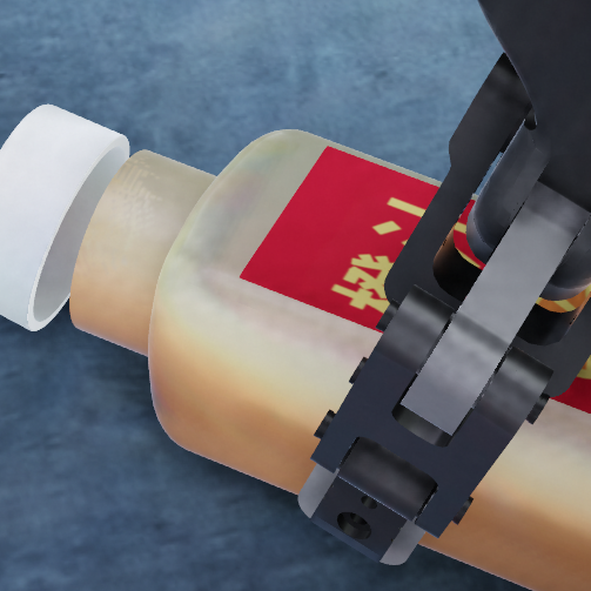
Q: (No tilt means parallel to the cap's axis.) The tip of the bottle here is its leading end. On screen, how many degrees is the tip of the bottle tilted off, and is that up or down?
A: 4°, down
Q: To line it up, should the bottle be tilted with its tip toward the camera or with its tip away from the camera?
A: Tilt it 6° with its tip toward the camera.
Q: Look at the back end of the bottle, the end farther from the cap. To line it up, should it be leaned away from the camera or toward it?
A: Away
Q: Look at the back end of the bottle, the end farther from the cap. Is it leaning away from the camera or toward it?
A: Toward it
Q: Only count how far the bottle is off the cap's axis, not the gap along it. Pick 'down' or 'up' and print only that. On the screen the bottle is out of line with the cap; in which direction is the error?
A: up
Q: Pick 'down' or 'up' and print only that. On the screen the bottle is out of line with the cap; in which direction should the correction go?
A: down
